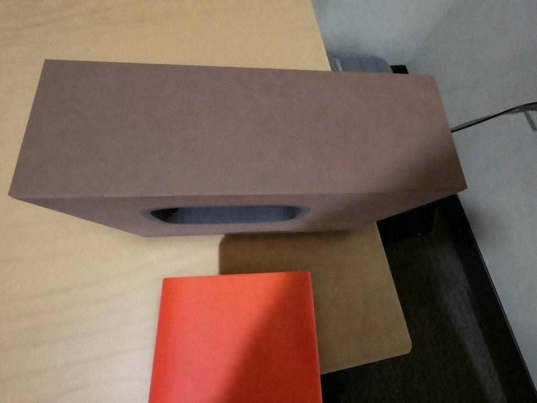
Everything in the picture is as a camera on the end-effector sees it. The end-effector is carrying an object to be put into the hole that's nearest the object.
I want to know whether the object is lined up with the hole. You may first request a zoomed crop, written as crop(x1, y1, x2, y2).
crop(110, 73, 440, 403)
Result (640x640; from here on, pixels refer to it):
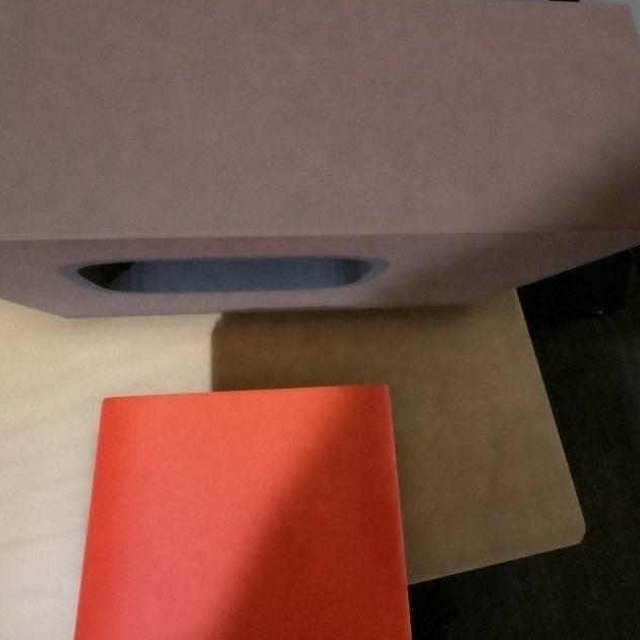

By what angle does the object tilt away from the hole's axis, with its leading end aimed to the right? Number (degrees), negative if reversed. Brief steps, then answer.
Leading end at [250, 391]
20 mm back along its center line: [249, 544]
If it were straight, that would be at [252, 540]
The difference has a component of 2.7 px to the left
At about 7.32 px/mm, that's 2.7 / 7.32 = 0.4 mm
Its tail end leans asin(0.4 / 20) = 1° that way, so its leading end points to the right
Answer: +1

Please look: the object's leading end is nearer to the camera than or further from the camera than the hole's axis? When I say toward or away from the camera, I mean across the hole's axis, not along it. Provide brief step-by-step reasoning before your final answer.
Leading end at [250, 391], hole at [232, 277]
Gap along the axis ≈ 17.3 mm
Pushed straight in, it lands at [248, 279]
Its miss has a component of 2.5 px further from the camera
Scale that way ≈ 1.32 px/mm
Offset = 2.5 / 1.32 = 1.9 mm
Answer: further

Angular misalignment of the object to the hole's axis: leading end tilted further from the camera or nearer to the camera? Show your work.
Leading end at [250, 391]
20 mm back along its center line: [249, 544]
If it were straight, that would be at [252, 540]
The difference has a component of 4.2 px nearer to the camera
At about 2.54 px/mm, that's 4.2 / 2.54 = 1.7 mm
Its tail end leans asin(1.7 / 20) = 5° that way, so its leading end points further from the camera
Answer: further
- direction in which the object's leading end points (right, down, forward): [-0.04, -0.94, 0.35]
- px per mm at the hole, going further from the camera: 1.4
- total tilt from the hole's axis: 5 degrees
